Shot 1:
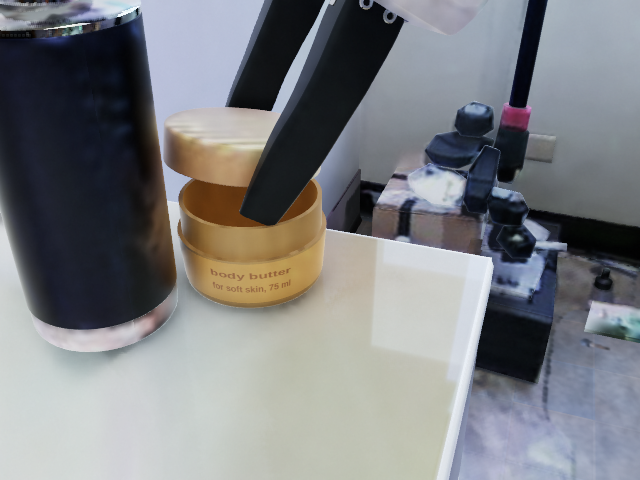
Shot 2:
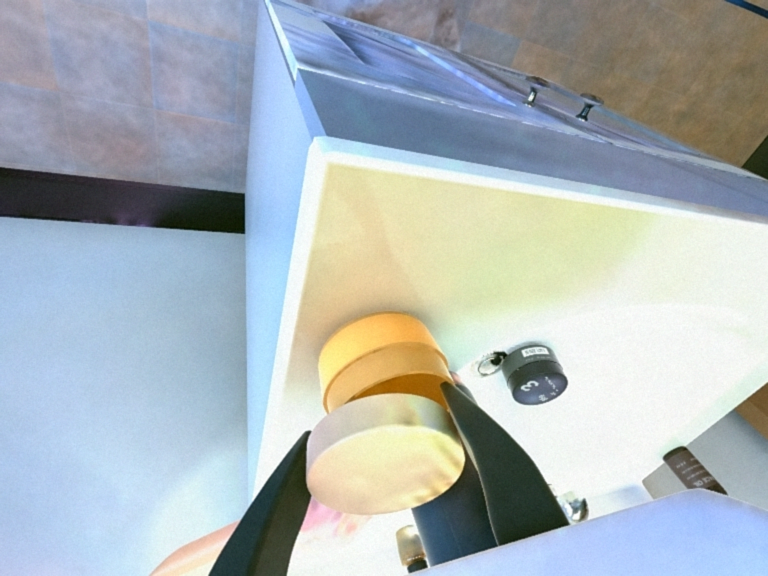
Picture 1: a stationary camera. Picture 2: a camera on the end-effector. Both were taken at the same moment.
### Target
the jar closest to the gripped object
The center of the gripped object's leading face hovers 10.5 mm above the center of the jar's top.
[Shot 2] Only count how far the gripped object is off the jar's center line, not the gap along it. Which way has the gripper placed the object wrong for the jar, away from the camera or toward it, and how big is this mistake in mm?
Away from the camera, 3 mm.
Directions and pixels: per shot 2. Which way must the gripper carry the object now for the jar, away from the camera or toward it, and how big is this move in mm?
Toward the camera, 3 mm.
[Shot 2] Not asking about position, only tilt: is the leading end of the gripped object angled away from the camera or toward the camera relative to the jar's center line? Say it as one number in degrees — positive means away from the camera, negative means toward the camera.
7
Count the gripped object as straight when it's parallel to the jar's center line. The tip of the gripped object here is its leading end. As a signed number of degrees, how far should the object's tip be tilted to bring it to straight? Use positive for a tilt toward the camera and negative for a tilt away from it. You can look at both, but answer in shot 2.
+7°
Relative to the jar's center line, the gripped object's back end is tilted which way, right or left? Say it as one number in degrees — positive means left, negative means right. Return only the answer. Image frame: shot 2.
8
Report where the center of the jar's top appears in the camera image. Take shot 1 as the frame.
(250, 193)
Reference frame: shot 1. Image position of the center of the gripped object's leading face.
(242, 162)
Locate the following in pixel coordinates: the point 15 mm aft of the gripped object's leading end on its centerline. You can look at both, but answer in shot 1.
(244, 130)
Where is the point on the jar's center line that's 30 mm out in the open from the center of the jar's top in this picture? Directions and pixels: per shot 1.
(247, 131)
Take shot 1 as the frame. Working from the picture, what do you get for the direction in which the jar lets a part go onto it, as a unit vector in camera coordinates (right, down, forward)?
[0.00, 0.85, 0.52]
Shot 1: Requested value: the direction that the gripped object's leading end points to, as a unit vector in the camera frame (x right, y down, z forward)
[-0.11, 0.92, 0.39]
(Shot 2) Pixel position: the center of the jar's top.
(396, 413)
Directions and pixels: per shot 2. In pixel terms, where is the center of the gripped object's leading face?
(382, 442)
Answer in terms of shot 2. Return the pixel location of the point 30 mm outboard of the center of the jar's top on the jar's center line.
(417, 470)
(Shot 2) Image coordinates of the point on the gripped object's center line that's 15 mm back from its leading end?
(386, 471)
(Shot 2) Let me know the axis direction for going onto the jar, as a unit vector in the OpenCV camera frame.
[-0.29, -0.63, 0.72]
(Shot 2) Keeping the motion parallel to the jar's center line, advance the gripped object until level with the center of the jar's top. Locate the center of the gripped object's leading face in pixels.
(376, 423)
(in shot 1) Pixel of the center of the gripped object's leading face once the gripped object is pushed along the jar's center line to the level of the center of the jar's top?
(244, 182)
